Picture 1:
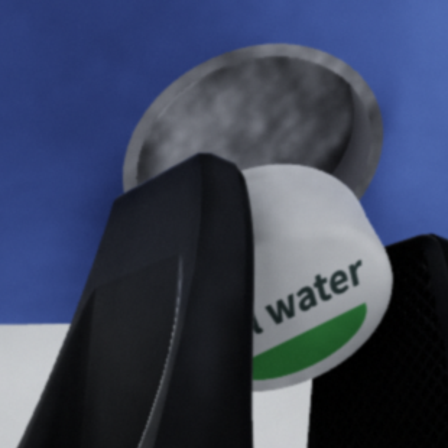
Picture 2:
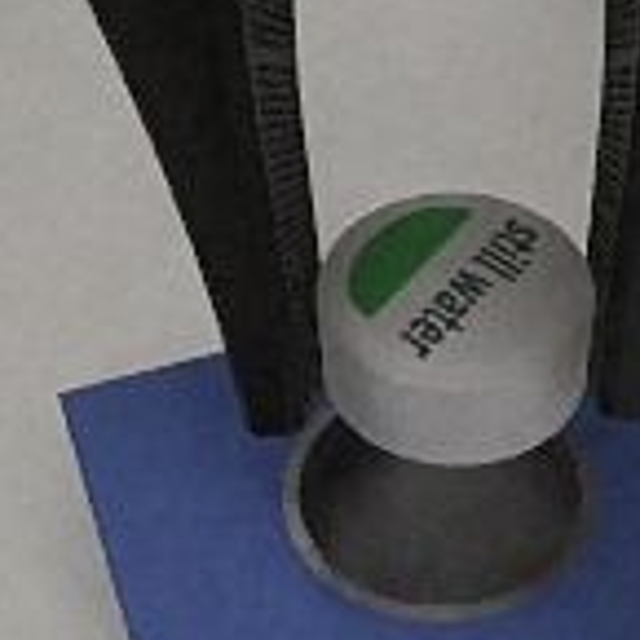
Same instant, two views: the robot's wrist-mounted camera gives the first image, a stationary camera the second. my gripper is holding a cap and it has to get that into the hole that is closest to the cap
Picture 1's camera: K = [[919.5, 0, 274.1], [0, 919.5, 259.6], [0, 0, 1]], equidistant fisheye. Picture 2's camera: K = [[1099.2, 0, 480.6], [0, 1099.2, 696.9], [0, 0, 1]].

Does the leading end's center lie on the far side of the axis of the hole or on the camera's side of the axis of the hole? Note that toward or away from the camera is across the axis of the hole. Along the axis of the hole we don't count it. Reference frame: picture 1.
Far side
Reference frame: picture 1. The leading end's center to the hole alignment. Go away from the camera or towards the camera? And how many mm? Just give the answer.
Towards, 2 mm
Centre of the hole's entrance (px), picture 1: [257, 164]
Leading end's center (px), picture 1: [259, 256]
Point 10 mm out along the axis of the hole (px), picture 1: [276, 203]
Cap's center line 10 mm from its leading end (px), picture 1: [281, 305]
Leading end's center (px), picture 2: [455, 362]
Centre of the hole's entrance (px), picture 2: [440, 486]
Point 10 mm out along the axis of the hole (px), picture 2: [440, 434]
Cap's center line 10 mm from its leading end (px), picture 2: [456, 296]
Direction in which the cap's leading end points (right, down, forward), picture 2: [-0.03, 0.47, 0.88]
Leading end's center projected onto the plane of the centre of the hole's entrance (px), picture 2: [454, 455]
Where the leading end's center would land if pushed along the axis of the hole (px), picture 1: [228, 185]
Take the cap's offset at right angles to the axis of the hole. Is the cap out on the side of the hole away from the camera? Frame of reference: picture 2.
Yes
